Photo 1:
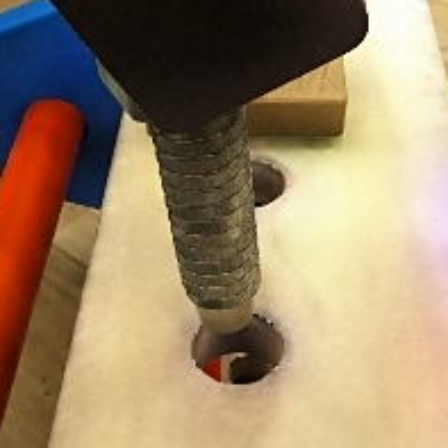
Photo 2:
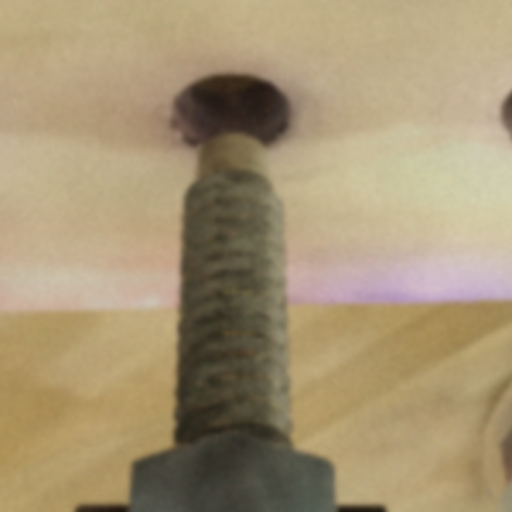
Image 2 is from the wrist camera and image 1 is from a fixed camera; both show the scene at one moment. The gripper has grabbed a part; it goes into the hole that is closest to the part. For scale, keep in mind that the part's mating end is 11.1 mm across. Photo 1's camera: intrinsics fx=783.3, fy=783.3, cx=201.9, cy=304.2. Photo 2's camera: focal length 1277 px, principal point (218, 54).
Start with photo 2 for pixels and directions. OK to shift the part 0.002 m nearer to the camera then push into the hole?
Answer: Not yet. That move goes the wrong way. Swing the part's rear end 4 degrees further from the camera, pivoting on its leading end. Move the part 0.002 m further from the camera. Then guide it straight in.
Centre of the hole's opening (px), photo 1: (237, 346)
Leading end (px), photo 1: (226, 313)
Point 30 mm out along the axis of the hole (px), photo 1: (234, 199)
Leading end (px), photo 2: (233, 155)
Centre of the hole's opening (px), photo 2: (230, 115)
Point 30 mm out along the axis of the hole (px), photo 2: (237, 332)
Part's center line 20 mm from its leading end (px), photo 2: (232, 295)
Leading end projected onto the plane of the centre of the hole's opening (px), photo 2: (231, 106)
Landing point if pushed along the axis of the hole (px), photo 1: (228, 345)
